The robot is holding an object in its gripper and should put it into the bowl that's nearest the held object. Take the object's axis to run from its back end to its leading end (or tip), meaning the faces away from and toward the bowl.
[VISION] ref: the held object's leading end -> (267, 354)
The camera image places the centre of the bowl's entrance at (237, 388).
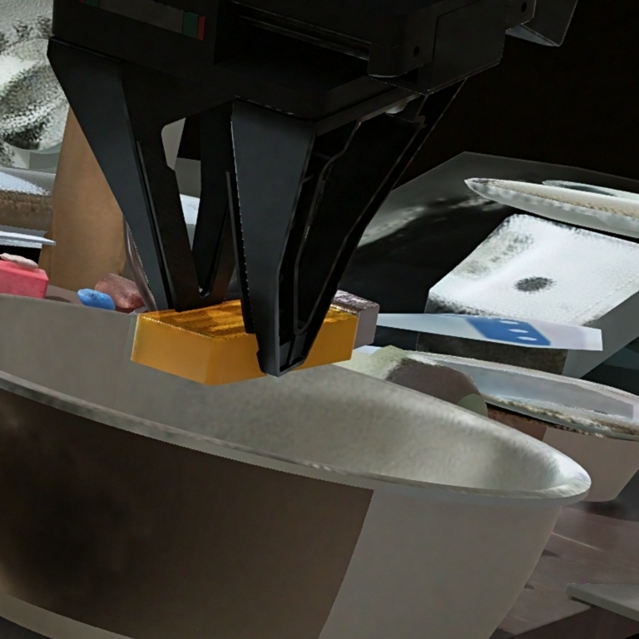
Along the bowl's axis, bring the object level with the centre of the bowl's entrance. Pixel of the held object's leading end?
(260, 384)
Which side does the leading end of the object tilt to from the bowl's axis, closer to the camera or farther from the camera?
Farther
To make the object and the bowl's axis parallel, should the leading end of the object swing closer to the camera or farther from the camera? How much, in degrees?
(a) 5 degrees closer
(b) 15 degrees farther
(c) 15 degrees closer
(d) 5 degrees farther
a
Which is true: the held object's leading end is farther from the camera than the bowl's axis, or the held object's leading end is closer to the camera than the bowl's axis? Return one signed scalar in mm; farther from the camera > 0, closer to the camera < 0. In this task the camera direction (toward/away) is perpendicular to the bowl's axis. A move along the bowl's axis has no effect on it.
15.4
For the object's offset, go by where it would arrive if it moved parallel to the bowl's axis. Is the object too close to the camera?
No.
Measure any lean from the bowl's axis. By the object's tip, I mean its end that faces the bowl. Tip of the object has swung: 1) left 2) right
2
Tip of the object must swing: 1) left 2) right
1
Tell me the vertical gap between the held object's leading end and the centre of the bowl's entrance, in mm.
7.4
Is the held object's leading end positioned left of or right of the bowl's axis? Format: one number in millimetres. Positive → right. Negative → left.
5.0
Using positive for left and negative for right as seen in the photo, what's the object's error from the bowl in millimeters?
-5.0 mm
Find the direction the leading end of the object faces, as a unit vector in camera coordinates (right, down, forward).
[-0.17, 0.96, 0.20]
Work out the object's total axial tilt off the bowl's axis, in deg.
6
